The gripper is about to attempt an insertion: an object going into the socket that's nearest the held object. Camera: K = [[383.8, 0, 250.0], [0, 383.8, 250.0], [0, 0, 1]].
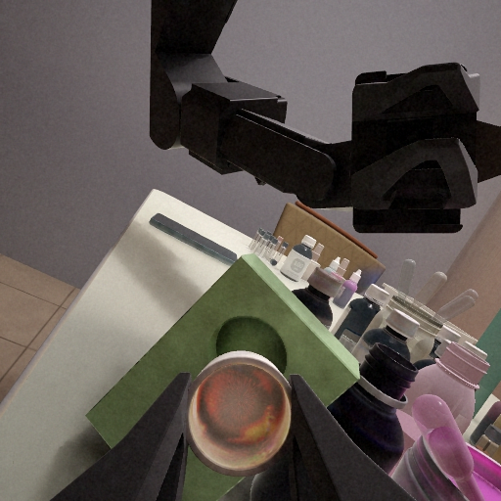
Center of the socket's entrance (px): [246, 356]
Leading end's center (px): [240, 398]
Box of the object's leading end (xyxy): [193, 350, 287, 447]
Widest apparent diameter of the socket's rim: 83 px
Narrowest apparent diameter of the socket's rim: 76 px
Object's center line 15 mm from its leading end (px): [240, 414]
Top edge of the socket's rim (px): [246, 315]
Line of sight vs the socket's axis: 22.5°
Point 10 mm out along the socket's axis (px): [239, 364]
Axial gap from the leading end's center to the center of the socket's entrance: 33.0 mm
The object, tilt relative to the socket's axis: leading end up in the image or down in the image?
Down
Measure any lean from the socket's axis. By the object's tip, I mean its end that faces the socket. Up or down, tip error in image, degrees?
Down 7.5°
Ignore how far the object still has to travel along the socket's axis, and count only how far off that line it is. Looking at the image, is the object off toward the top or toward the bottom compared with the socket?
It's off toward the bottom of the image.
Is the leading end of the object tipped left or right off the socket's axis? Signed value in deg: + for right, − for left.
-15.4
